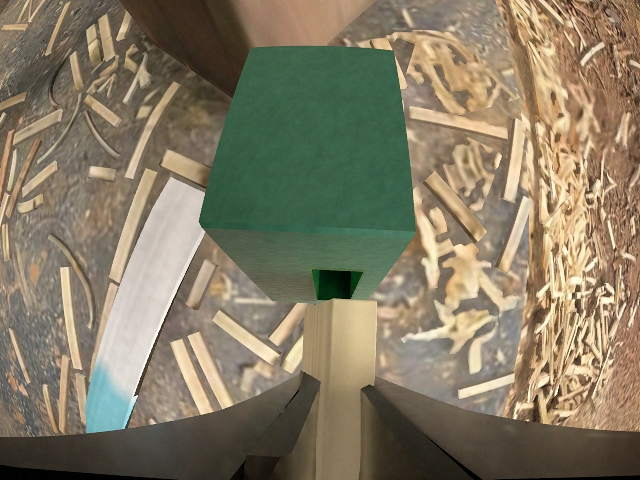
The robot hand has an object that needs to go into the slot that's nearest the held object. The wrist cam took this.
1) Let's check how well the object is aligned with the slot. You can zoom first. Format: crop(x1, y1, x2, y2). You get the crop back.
crop(160, 160, 480, 480)
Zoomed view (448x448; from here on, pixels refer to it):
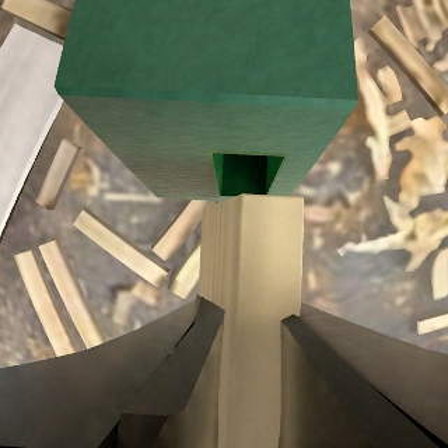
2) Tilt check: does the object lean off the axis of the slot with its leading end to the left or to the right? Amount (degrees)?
left, 1 deg
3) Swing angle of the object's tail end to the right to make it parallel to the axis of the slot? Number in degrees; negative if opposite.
-1
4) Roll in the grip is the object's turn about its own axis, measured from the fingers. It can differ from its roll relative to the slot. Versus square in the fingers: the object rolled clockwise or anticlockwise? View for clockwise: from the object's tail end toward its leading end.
clockwise
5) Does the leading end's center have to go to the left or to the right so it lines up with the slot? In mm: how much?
0 mm
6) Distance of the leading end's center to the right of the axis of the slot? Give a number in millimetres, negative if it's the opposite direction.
0
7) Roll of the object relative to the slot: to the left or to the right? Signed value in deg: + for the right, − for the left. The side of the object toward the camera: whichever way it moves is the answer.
+13
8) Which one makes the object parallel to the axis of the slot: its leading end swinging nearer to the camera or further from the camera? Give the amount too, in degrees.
further, 4 deg
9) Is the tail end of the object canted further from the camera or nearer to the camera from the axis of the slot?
further
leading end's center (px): (243, 203)
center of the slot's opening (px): (244, 180)
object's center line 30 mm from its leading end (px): (234, 393)
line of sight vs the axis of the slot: 78 deg
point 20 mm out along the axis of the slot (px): (237, 311)
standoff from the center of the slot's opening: 4 mm
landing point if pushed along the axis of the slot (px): (244, 180)
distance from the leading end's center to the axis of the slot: 0 mm
